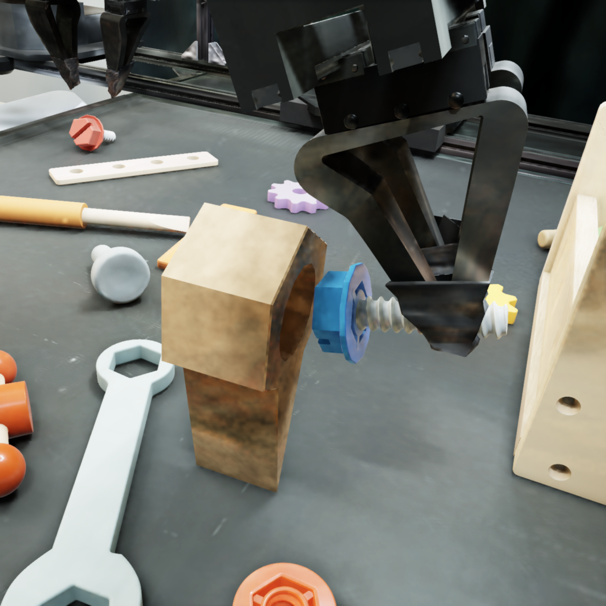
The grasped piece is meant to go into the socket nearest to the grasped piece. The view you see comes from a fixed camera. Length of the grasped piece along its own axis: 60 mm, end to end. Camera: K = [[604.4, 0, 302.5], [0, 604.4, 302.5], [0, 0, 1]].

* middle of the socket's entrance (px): (298, 312)
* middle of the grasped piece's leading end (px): (323, 311)
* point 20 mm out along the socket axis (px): (352, 326)
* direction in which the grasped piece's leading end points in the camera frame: [-0.93, -0.05, 0.35]
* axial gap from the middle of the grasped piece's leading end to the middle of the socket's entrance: 9.1 mm
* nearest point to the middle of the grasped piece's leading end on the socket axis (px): (322, 318)
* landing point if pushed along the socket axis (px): (299, 304)
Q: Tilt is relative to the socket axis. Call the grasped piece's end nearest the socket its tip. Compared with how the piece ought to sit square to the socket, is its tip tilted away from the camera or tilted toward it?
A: Away from the camera
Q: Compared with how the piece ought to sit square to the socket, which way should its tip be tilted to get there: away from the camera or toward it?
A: Toward it
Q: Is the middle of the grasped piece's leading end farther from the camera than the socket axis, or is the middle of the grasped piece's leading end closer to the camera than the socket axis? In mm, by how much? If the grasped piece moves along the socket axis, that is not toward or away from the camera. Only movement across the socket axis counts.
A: 1.5 mm closer
